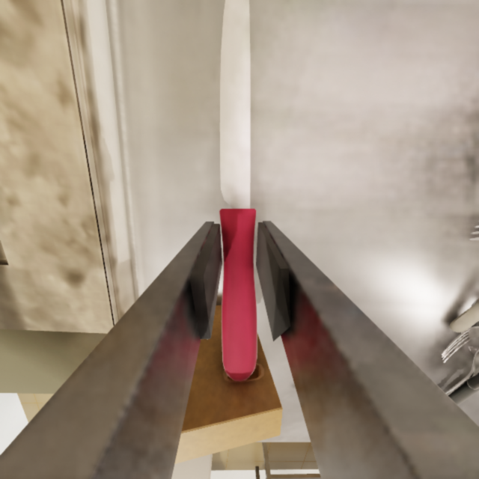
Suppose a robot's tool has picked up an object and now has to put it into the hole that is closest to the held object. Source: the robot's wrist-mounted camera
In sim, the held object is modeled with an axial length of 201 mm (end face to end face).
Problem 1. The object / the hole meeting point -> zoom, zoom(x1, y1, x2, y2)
zoom(140, 270, 300, 430)
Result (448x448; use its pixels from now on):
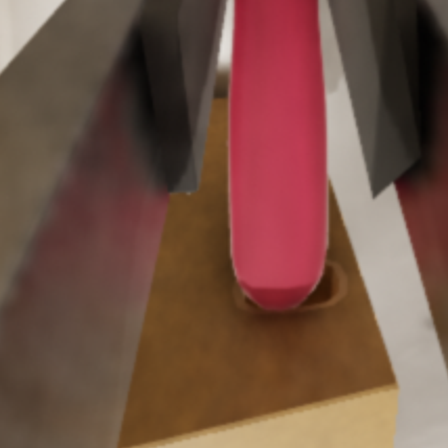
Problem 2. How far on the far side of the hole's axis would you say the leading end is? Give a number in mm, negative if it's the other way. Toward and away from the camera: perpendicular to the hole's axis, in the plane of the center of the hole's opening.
-3.7
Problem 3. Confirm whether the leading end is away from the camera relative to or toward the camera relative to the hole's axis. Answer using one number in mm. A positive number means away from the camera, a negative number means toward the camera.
-3.7
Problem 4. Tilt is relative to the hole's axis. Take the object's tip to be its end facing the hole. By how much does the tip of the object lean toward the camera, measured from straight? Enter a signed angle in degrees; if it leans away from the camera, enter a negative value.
4°
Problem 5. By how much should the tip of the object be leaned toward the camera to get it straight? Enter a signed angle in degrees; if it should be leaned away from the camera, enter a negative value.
-4°
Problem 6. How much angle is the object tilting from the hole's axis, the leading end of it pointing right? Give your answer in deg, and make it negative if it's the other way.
0
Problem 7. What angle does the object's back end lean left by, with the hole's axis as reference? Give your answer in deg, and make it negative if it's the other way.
0
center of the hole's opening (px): (290, 284)
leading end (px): (280, 299)
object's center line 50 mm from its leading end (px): (278, 90)
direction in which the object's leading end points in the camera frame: [0.01, 0.98, 0.18]
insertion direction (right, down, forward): [0.01, 0.97, 0.25]
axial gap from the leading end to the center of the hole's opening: 1.0 mm
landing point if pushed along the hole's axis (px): (280, 303)
